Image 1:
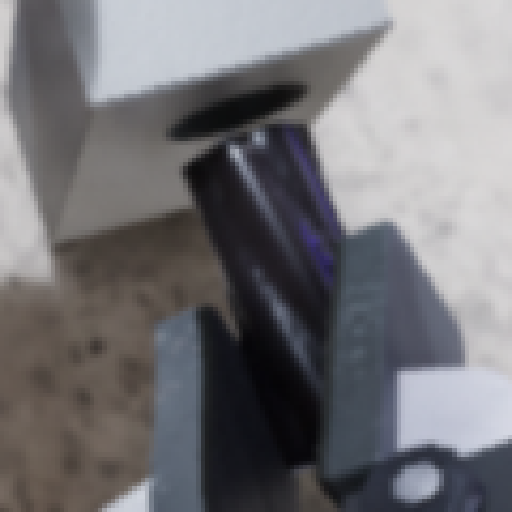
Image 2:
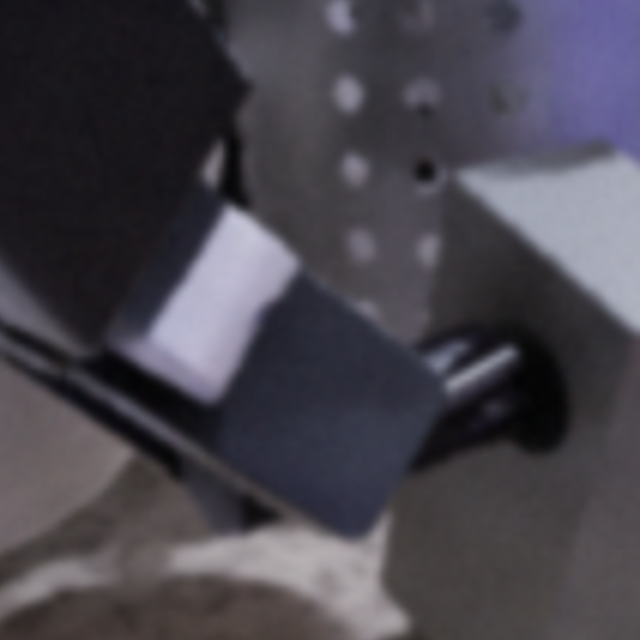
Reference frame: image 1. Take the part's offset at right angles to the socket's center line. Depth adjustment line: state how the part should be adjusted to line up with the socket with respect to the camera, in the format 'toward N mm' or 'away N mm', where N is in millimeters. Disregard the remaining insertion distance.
away 2.1 mm
